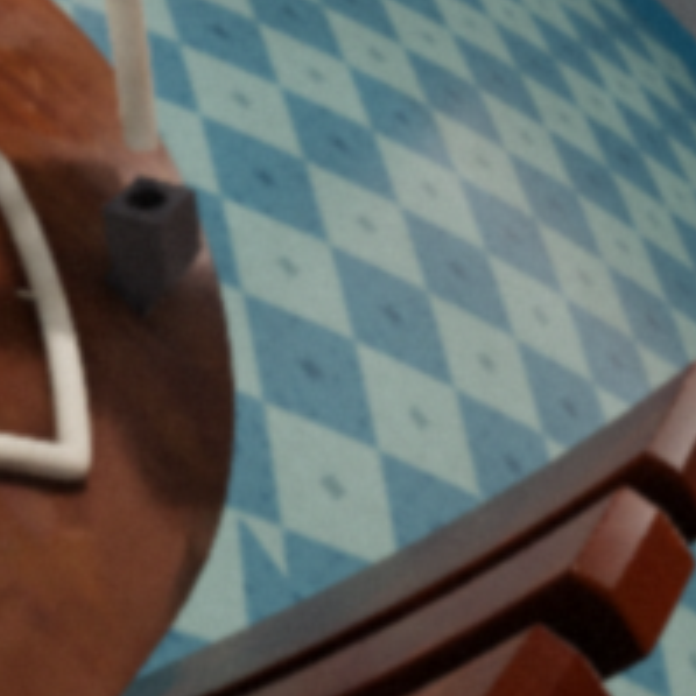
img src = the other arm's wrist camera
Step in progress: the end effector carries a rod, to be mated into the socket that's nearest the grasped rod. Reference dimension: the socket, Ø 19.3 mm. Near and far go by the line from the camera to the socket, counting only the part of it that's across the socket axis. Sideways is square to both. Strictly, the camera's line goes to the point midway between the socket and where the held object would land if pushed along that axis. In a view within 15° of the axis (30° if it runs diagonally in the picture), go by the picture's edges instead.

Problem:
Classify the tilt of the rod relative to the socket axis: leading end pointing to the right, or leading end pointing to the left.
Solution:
left

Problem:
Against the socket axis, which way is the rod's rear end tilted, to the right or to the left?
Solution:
right

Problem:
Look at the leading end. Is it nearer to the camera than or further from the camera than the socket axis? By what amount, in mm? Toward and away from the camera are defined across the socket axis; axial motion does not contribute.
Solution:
Can't tell exactly from this view: somewhere between 9 mm nearer and 5 mm further. I'd look again from closer, or from another side.
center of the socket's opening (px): [146, 199]
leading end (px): [141, 142]
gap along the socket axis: 30 mm
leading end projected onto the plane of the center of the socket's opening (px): [151, 201]
